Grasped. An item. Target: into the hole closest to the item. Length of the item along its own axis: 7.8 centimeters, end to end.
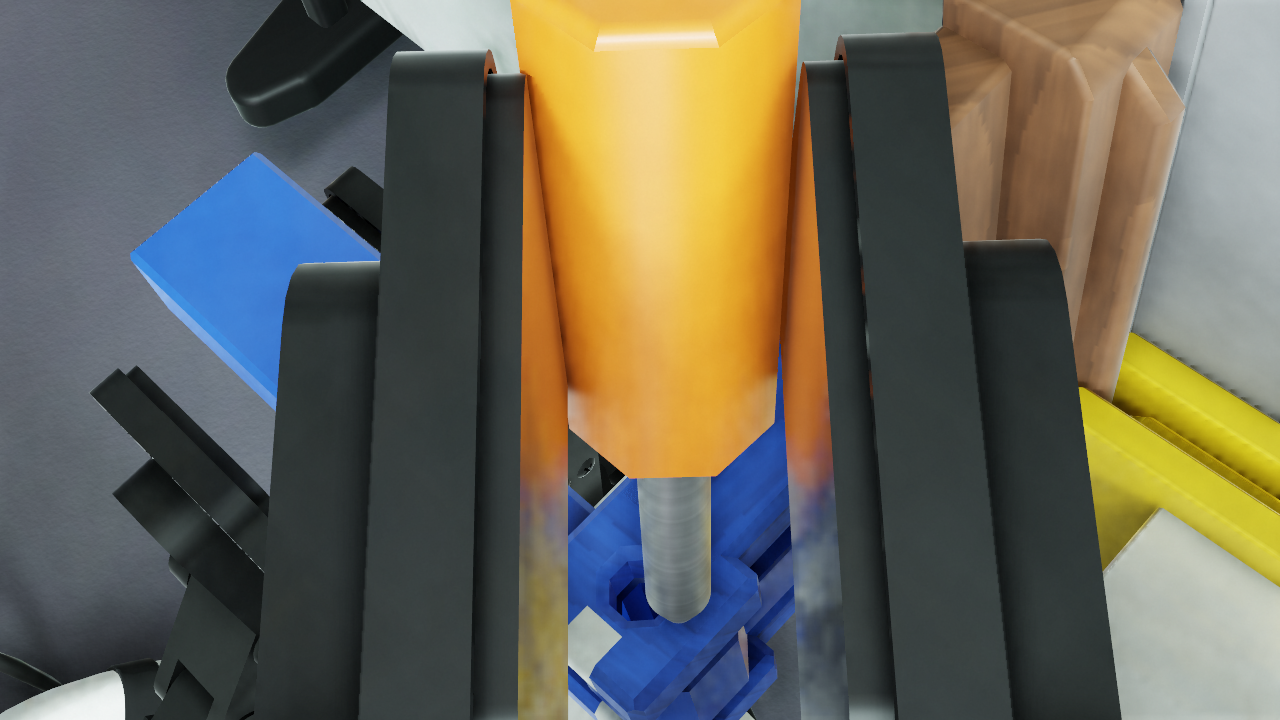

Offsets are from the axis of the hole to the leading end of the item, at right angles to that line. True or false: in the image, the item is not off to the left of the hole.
True
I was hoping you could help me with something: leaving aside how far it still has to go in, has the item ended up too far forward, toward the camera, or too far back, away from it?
forward
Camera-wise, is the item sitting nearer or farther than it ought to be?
nearer
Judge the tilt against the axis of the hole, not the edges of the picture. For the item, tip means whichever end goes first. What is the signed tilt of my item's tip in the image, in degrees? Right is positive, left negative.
-7°
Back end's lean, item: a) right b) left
a
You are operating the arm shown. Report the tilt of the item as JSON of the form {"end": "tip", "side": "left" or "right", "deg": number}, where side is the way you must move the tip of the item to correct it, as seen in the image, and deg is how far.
{"end": "tip", "side": "right", "deg": 7}
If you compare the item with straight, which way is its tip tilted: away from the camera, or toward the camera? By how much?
Toward the camera, 3 degrees
